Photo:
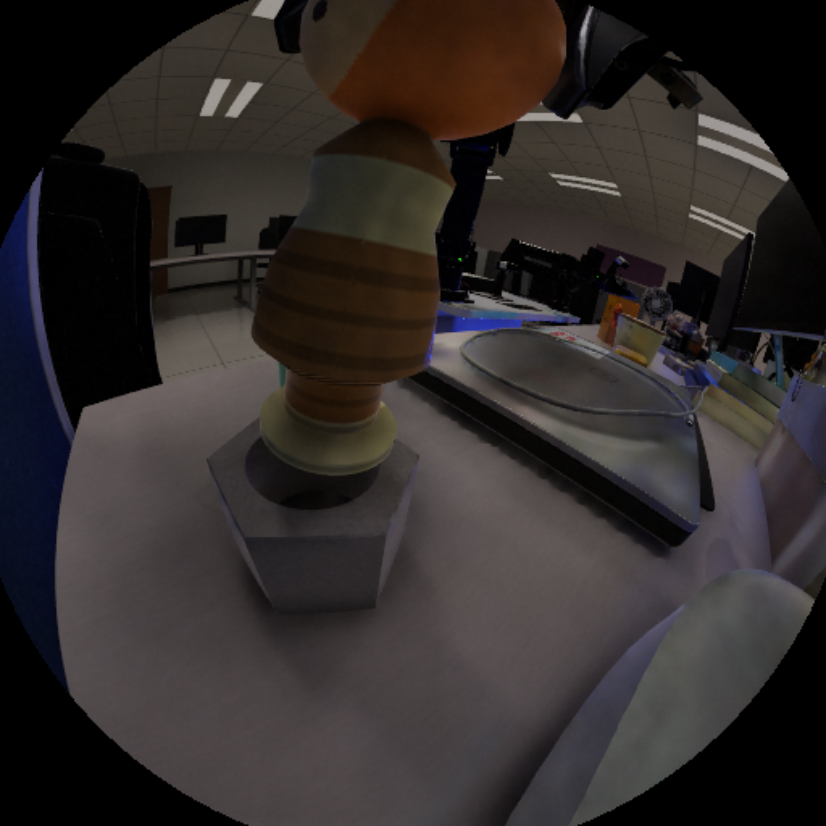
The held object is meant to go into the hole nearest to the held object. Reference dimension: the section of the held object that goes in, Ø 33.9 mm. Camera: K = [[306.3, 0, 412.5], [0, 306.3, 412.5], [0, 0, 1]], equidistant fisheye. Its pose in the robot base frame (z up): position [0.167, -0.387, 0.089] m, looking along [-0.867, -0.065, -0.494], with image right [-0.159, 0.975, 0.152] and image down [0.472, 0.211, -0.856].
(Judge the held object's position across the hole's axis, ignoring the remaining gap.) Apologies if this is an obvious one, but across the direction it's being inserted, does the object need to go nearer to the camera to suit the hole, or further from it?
further
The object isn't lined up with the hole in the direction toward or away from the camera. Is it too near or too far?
Too near
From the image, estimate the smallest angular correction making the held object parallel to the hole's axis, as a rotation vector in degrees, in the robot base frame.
[7, -1, 0]
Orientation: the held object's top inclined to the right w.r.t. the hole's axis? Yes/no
Yes
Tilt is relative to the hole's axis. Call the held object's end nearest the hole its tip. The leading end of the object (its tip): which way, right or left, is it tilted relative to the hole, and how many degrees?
Left, 6°
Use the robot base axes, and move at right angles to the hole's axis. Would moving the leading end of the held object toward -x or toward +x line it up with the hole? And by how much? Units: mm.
2 mm -x
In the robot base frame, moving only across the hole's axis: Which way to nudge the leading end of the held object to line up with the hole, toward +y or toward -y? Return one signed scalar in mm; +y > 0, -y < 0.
-5
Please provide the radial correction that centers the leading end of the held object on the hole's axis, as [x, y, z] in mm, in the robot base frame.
[-1.9, -5.2, 0.0]
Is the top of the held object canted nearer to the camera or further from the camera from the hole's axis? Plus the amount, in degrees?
4° nearer
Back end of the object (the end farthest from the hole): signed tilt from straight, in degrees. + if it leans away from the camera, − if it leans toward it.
-4°
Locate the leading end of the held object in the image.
x=327, y=425
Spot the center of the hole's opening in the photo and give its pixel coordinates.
x=312, y=457
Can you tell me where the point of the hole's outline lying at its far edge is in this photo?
x=312, y=420
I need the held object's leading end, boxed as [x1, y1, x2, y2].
[260, 389, 394, 475]
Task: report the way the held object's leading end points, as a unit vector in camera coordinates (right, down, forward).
[-0.27, 0.81, 0.52]
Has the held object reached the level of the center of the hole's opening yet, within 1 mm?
No
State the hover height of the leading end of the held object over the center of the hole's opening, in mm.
12
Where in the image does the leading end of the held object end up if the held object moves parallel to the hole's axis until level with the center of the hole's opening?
x=328, y=467
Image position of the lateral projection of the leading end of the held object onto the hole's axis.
x=310, y=416
